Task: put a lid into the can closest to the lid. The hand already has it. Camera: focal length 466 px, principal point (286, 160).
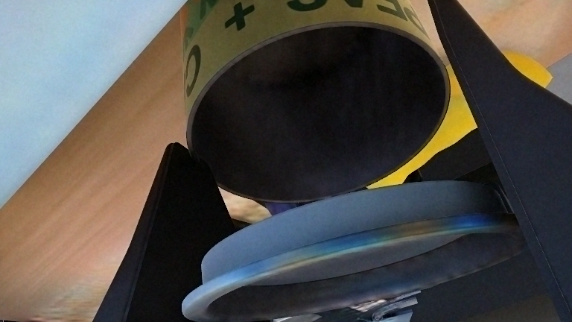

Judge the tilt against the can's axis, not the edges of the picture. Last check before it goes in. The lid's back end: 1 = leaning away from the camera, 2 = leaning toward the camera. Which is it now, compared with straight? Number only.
1

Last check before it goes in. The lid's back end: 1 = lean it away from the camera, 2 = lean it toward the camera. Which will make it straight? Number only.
2

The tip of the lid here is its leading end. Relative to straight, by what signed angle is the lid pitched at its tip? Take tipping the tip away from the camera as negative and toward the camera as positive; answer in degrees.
+12°

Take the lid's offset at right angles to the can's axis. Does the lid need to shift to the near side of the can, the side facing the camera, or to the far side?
far
